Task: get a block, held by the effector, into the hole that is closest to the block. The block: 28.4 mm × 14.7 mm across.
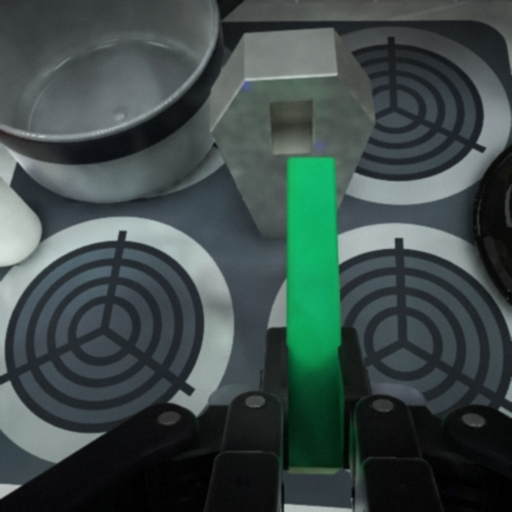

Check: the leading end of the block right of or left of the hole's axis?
Right
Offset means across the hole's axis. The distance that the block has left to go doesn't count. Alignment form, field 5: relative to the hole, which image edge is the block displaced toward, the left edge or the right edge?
Right edge
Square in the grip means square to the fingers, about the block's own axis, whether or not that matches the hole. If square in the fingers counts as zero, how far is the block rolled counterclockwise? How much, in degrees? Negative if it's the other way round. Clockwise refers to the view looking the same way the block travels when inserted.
-2
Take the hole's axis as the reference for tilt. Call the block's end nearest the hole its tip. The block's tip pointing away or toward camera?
toward
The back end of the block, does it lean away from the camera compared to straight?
Yes
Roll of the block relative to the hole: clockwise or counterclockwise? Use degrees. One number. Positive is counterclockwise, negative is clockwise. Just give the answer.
-1
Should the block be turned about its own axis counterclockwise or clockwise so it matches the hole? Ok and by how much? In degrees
Counterclockwise, 1°
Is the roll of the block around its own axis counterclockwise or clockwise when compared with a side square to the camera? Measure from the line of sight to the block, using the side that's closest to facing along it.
Clockwise
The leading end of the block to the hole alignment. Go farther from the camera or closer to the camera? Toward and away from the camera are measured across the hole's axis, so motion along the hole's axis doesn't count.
Farther
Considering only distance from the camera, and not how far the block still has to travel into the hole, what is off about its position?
It is too close to the camera
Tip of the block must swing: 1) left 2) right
1
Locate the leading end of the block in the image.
(309, 179)
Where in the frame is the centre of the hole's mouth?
(292, 128)
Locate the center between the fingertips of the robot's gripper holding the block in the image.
(313, 359)
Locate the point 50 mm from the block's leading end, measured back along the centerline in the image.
(311, 327)
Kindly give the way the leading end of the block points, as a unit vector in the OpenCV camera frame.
[0.02, -0.92, 0.39]
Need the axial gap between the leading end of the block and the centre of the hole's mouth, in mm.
23.9 mm
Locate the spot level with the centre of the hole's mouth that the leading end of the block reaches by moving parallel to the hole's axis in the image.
(305, 121)
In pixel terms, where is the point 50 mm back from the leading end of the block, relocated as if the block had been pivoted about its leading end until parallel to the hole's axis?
(318, 324)
